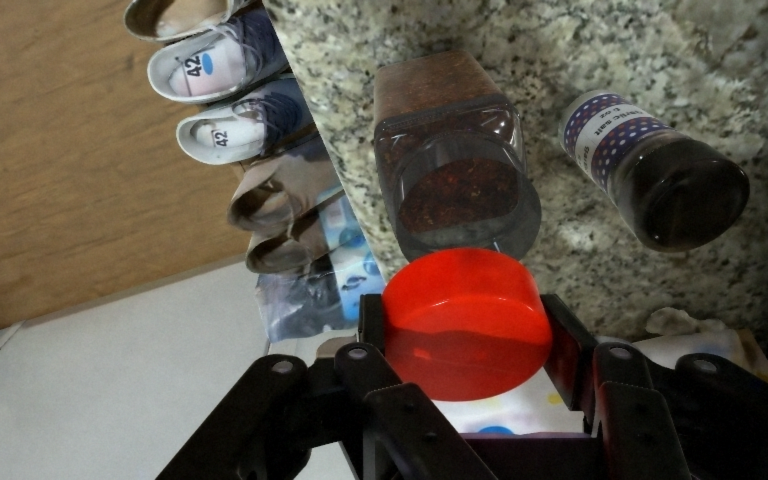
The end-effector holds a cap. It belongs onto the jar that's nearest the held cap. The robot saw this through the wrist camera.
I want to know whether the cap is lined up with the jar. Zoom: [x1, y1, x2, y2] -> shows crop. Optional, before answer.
[360, 90, 690, 420]
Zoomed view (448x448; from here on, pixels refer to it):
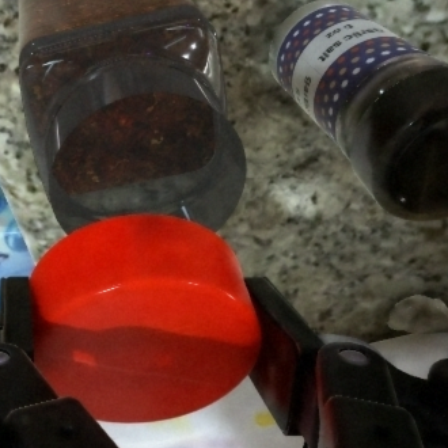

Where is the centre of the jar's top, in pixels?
(147, 185)

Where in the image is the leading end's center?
(131, 292)

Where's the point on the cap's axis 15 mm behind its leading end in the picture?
(140, 339)

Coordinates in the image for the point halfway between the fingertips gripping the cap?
(129, 305)

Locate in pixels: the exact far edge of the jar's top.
(166, 260)

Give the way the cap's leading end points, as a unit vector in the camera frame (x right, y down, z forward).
[-0.02, -0.64, 0.77]

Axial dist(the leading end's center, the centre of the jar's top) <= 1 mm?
no

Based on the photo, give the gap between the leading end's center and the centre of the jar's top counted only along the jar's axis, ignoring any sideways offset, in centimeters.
1.1

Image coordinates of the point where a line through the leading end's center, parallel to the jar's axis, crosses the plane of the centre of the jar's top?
(125, 265)

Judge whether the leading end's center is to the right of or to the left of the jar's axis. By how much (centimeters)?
1.1 cm left

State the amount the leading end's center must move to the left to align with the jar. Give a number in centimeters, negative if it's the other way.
-1.1

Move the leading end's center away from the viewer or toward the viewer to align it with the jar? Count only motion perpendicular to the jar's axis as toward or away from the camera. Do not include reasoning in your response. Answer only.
toward

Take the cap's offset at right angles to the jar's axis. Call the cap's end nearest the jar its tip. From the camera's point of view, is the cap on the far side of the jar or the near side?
The far side

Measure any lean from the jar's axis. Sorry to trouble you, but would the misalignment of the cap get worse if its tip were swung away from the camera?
No

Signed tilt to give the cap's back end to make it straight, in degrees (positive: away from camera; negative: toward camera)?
-7°

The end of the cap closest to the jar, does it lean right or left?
It leans right.

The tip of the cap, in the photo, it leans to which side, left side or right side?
right
